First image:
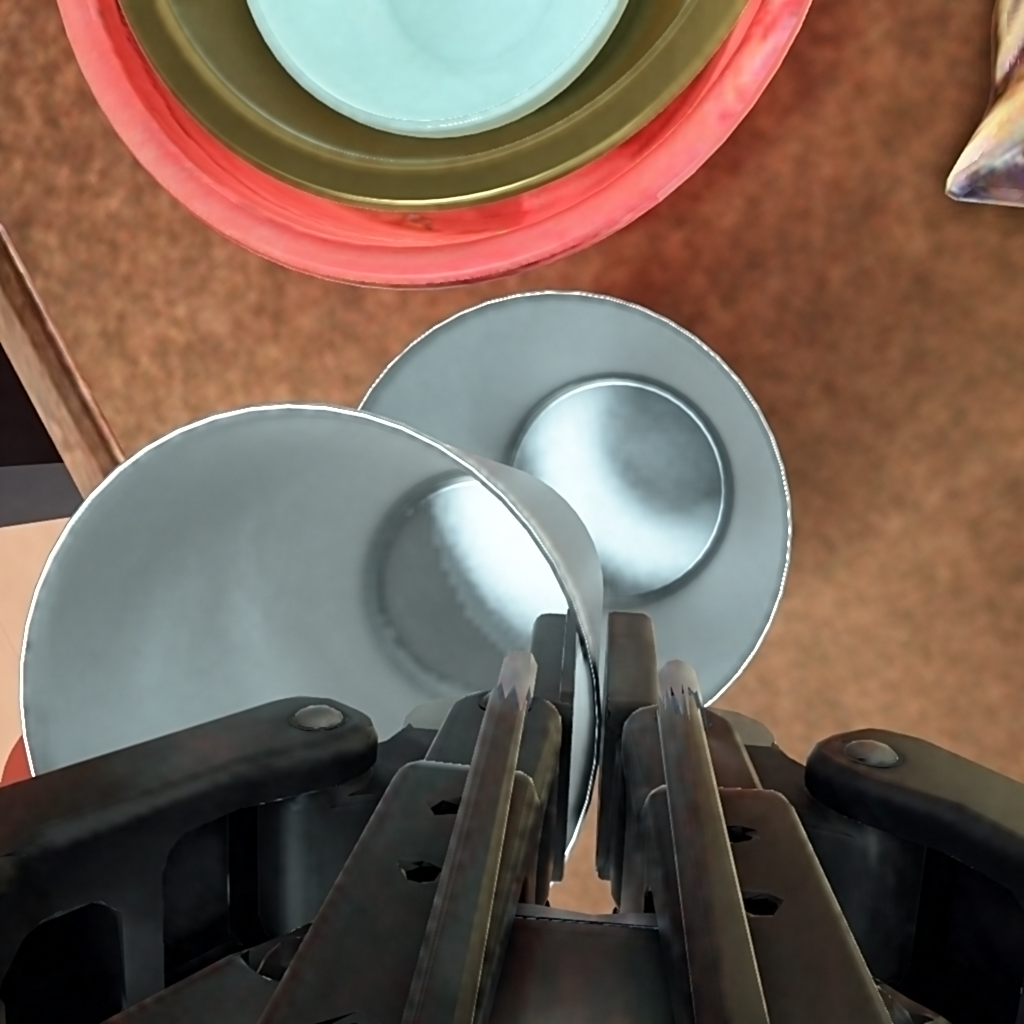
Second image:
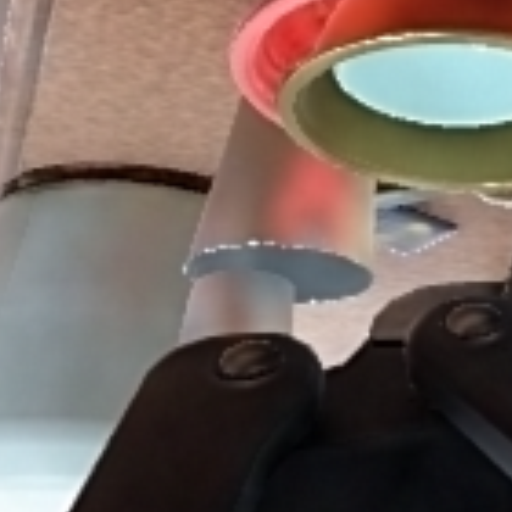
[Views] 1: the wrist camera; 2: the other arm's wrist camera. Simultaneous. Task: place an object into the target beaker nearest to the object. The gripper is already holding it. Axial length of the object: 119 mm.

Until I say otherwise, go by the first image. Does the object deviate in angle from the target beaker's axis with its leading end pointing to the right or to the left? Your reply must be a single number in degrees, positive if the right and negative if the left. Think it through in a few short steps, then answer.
Leading end at (481, 585)
50 mm back along its center line: (428, 620)
If it were straight, that would be at (419, 625)
The difference has a component of 9.3 px to the right
At about 4.98 px/mm, that's 9.3 / 4.98 = 1.9 mm
Its tail end leans asin(1.9 / 50) = 2° that way, so its leading end points to the left
Answer: -2

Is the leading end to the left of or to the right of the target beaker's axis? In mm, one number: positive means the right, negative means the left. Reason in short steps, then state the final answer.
Leading end at (481, 585), target beaker at (549, 528)
Gap along the axis ≈ 5.6 mm
Pushed straight in, it lands at (487, 581)
Its miss has a component of 62.5 px to the left
Scale that way ≈ 4.07 px/mm
Offset = 62.5 / 4.07 = 15.4 mm
Answer: -15.4

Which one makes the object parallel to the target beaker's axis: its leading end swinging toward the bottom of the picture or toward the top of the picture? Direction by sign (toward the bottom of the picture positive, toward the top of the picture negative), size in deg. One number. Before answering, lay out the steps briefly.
Leading end at (481, 585)
50 mm back along its center line: (428, 620)
If it were straight, that would be at (419, 625)
The difference has a component of 5.1 px toward the top of the picture
At about 5.12 px/mm, that's 5.1 / 5.12 = 1.0 mm
Its tail end leans asin(1.0 / 50) = 1° that way, so its leading end points toward the bottom of the picture
Answer: -1

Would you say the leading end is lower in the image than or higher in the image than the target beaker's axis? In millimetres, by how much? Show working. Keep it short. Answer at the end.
Leading end at (481, 585), target beaker at (549, 528)
Gap along the axis ≈ 5.6 mm
Pushed straight in, it lands at (487, 581)
Its miss has a component of 55.2 px toward the bottom of the picture
Scale that way ≈ 4.13 px/mm
Offset = 55.2 / 4.13 = 13.4 mm
Answer: 13.4 mm lower

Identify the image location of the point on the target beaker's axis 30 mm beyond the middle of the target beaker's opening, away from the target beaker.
(524, 543)

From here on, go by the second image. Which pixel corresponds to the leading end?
(244, 282)

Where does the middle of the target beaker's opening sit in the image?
(281, 275)

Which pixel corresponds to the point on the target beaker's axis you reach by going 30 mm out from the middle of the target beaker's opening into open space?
(273, 325)

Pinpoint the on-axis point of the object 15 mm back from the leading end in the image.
(241, 307)

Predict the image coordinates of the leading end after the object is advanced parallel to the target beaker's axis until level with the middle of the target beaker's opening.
(246, 273)

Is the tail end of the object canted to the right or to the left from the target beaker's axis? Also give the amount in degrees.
2 deg right
